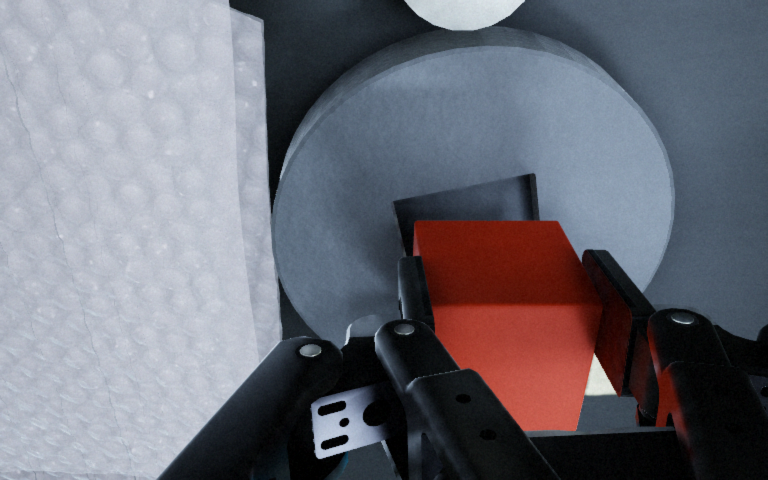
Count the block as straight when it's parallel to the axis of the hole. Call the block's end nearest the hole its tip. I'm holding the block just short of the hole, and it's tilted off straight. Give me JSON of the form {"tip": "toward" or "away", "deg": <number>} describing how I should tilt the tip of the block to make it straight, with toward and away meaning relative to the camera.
{"tip": "toward", "deg": 4}

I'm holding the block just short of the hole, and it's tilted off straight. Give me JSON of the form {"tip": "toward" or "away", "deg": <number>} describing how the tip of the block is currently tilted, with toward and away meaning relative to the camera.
{"tip": "away", "deg": 4}

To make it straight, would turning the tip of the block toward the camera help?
Yes

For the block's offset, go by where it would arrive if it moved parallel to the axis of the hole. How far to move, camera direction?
5.1 mm toward the camera.

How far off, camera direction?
5.1 mm too far from the camera.

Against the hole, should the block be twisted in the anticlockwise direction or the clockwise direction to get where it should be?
anticlockwise

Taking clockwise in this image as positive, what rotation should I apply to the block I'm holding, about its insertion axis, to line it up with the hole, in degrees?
-13°

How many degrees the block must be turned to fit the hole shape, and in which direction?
13° counterclockwise

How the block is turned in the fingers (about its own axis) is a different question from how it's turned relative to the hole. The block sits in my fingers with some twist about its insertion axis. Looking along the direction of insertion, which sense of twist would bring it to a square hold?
Counterclockwise
